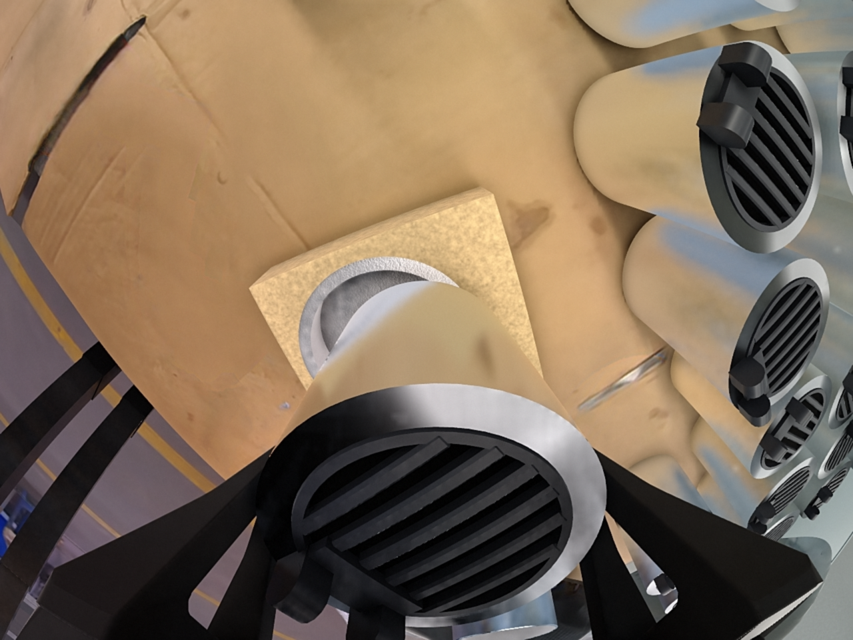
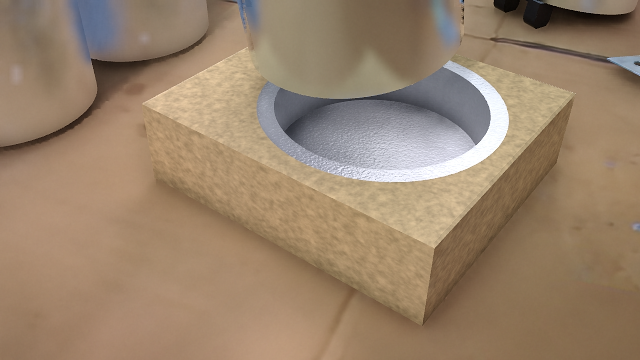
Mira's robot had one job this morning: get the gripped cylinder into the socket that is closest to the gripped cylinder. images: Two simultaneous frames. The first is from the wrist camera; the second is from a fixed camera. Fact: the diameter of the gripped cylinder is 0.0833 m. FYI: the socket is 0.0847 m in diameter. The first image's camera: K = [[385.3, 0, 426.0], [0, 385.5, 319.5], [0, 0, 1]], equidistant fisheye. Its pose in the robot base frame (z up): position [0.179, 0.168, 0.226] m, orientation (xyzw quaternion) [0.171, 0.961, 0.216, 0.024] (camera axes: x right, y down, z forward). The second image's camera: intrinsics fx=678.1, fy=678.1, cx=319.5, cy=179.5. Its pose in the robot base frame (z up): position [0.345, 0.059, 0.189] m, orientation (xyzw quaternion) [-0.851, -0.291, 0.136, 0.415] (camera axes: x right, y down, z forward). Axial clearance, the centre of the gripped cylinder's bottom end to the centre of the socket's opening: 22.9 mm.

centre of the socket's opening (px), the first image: [388, 346]
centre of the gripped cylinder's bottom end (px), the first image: [424, 367]
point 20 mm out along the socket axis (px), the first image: [386, 366]
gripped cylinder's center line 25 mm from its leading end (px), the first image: [425, 390]
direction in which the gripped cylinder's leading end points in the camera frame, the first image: [-0.02, -0.27, 0.96]
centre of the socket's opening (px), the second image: [381, 104]
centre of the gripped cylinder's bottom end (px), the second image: [354, 34]
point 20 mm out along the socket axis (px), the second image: [384, 59]
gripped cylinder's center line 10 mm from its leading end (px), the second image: [352, 11]
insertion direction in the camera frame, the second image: [-0.01, 0.79, 0.62]
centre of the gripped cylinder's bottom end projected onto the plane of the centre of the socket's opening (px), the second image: [352, 85]
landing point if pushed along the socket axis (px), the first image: [423, 344]
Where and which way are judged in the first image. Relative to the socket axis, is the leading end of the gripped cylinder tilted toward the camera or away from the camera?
away
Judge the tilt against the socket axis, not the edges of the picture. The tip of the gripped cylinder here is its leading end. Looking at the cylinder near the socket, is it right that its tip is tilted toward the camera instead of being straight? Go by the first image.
No
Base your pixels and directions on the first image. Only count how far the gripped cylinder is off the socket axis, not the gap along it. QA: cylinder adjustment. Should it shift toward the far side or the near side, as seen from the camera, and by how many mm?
Far side, 2 mm
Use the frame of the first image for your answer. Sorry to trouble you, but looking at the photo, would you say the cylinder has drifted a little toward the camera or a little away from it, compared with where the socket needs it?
toward
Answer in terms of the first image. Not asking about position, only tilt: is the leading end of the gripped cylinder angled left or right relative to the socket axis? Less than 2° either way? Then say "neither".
neither
